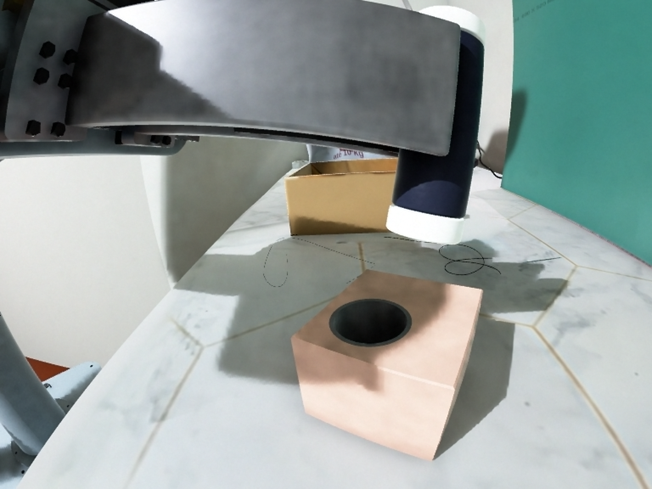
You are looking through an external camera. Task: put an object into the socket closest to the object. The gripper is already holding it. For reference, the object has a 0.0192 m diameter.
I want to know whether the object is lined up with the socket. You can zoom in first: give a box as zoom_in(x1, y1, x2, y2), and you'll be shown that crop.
zoom_in(240, 140, 510, 410)
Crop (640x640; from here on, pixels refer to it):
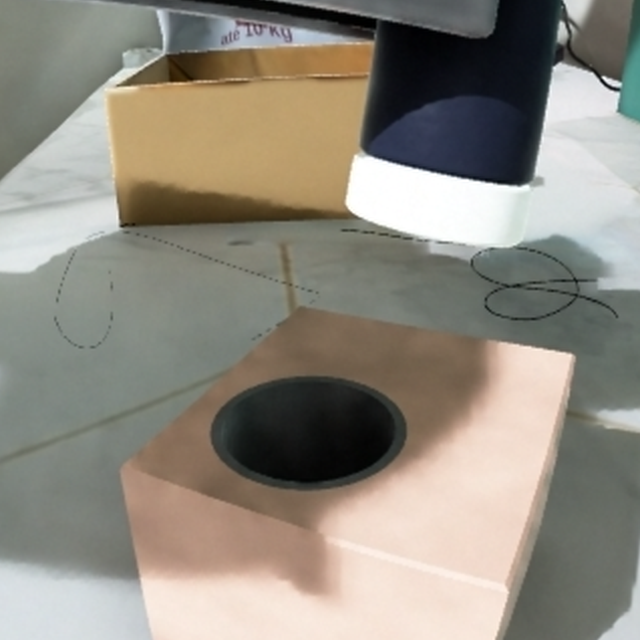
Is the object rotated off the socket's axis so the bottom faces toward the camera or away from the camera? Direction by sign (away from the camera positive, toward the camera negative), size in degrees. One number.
-9
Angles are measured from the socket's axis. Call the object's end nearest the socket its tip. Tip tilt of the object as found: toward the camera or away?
As found, the tip is tilted 9° toward the camera.
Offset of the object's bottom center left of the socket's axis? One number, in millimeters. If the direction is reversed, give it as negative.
-14
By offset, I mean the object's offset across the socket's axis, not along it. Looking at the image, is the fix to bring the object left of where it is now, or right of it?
The fix is to bring it left.
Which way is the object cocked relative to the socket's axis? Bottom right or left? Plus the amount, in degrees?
Left, 10 degrees
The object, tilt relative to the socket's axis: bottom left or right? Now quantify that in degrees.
Left, 10 degrees
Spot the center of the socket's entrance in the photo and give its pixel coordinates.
[308, 426]
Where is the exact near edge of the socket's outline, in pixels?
[299, 482]
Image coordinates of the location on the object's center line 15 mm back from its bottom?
[459, 83]
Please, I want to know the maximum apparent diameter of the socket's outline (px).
174 px
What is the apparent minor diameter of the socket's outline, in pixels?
101 px
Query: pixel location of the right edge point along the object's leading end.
[520, 240]
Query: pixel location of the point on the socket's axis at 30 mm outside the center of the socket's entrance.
[303, 181]
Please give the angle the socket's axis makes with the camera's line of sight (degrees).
55 degrees
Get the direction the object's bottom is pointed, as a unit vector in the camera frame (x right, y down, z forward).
[-0.14, 0.96, 0.24]
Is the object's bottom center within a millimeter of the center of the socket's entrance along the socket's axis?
No
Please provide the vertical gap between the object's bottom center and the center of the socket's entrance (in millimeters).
25 mm
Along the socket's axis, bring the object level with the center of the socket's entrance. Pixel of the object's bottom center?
[422, 418]
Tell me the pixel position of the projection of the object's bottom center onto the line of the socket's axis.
[304, 231]
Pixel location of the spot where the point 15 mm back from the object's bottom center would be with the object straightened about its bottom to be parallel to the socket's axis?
[435, 82]
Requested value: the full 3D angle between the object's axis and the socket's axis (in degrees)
14 degrees
